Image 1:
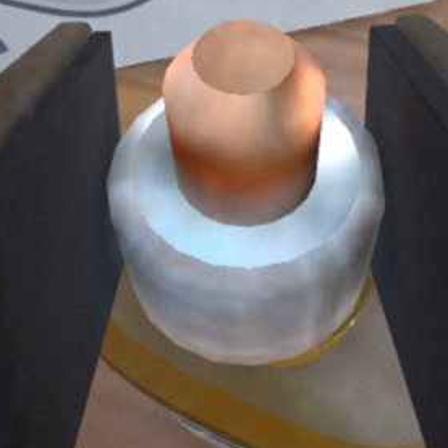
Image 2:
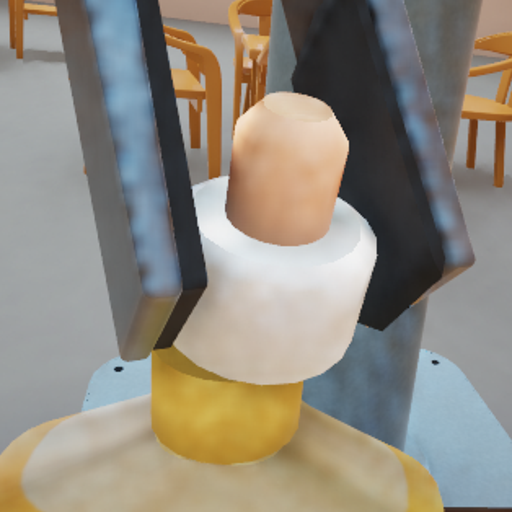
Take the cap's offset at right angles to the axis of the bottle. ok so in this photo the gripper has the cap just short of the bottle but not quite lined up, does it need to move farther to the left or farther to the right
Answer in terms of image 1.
farther to the right
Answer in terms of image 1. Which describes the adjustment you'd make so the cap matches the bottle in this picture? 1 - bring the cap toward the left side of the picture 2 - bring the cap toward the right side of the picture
2
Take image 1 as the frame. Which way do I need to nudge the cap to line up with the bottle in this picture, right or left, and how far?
Right, 5 mm
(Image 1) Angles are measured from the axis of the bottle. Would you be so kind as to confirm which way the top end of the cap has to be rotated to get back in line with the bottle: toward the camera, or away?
Toward
